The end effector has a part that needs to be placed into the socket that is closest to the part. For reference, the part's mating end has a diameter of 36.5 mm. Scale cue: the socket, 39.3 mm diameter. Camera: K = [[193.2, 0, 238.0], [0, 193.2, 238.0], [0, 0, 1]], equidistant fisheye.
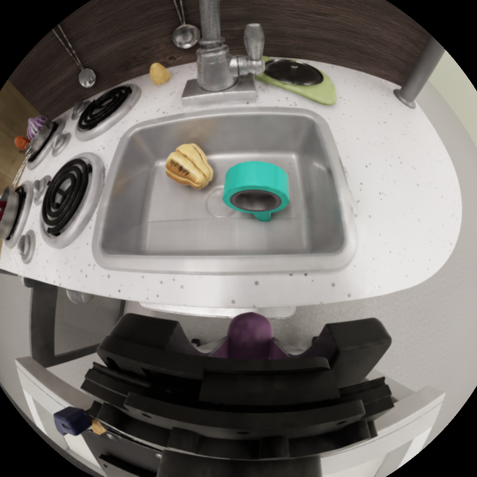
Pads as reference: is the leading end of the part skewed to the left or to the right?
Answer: right

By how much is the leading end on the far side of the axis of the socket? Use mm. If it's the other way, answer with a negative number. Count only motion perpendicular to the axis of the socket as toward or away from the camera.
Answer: -2

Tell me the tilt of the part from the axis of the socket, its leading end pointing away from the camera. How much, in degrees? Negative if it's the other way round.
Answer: 1.6

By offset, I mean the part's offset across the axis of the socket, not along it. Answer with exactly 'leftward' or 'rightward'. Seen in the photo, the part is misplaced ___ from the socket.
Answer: rightward

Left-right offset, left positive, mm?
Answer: -2 mm
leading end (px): [251, 311]
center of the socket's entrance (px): [255, 201]
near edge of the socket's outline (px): [255, 191]
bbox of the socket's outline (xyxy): [234, 191, 277, 210]
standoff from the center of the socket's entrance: 96 mm
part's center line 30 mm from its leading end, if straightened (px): [249, 346]
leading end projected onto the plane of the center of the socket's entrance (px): [257, 201]
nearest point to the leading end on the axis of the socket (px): [249, 311]
